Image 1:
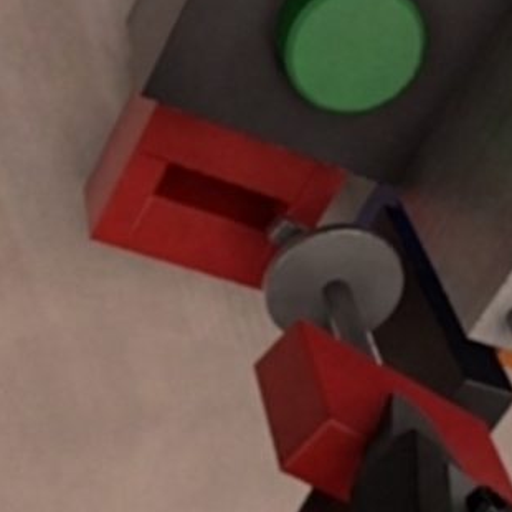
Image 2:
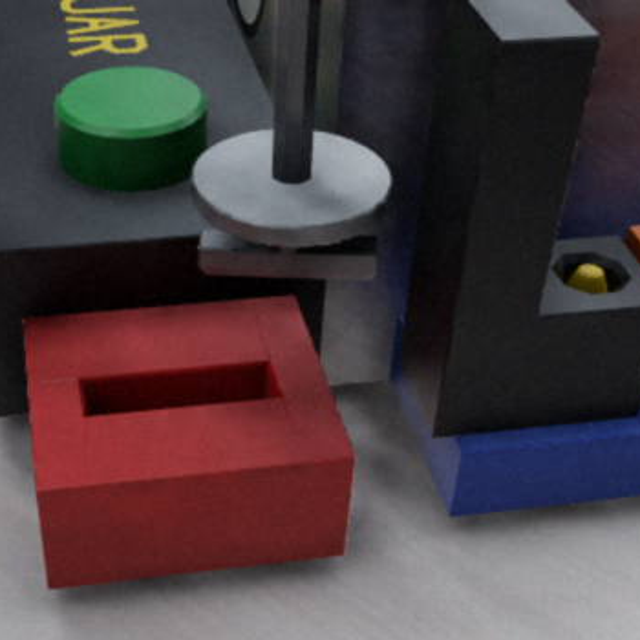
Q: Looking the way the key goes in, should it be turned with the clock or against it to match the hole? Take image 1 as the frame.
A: Against it
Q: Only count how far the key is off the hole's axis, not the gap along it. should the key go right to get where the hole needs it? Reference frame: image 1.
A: no
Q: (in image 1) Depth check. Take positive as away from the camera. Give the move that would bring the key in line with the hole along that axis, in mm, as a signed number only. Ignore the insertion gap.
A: -7.0
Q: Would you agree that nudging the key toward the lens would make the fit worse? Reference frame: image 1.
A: No
